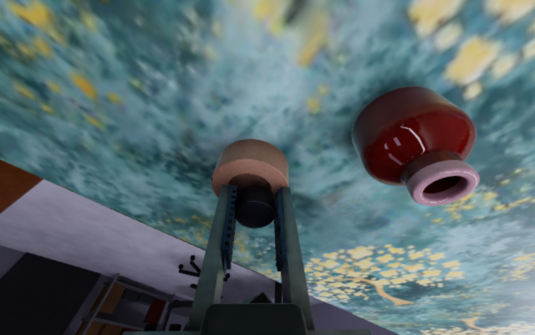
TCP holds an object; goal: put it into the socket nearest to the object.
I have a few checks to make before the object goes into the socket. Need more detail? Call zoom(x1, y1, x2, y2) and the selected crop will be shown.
zoom(170, 150, 280, 260)
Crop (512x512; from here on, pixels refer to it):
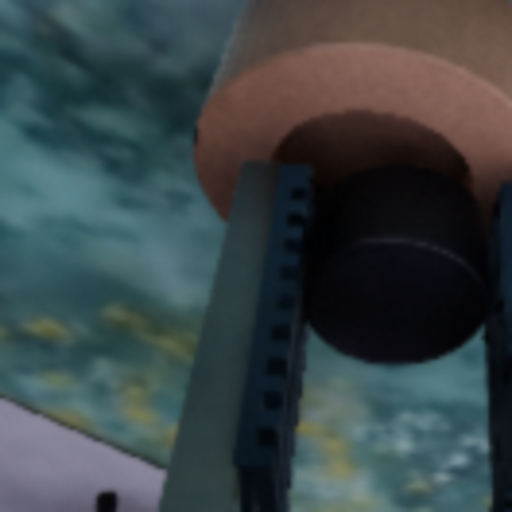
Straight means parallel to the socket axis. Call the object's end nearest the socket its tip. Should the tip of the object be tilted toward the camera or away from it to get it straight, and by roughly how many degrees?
Toward the camera, 8°
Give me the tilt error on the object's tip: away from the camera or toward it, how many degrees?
Away from the camera, 8°
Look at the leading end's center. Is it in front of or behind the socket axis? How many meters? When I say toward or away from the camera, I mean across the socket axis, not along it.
Behind, 0.0058 m
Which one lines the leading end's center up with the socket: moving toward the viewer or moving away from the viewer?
Toward
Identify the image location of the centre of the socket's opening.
(372, 184)
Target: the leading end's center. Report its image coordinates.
(398, 232)
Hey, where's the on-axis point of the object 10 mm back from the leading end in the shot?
(397, 285)
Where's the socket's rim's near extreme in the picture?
(381, 112)
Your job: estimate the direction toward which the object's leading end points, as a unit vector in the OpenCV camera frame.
[-0.03, -0.57, 0.82]
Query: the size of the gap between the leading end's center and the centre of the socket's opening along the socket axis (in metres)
0.0031 m
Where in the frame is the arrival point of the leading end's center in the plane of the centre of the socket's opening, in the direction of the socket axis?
(400, 215)
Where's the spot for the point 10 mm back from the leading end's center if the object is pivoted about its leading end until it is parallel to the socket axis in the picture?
(390, 291)
